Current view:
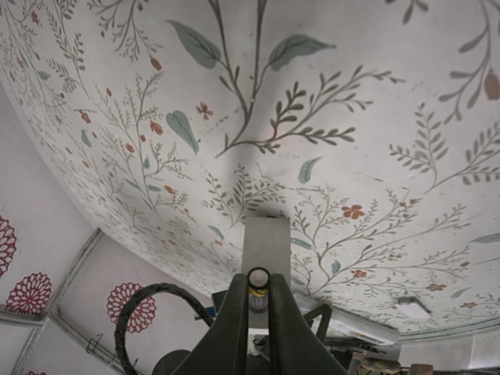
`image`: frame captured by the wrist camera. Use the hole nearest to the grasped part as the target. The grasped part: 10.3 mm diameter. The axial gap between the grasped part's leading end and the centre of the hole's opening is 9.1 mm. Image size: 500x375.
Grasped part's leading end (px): (258, 300)
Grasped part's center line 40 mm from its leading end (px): (258, 280)
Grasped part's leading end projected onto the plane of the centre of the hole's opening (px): (258, 303)
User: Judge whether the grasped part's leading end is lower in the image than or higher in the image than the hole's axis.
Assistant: Lower
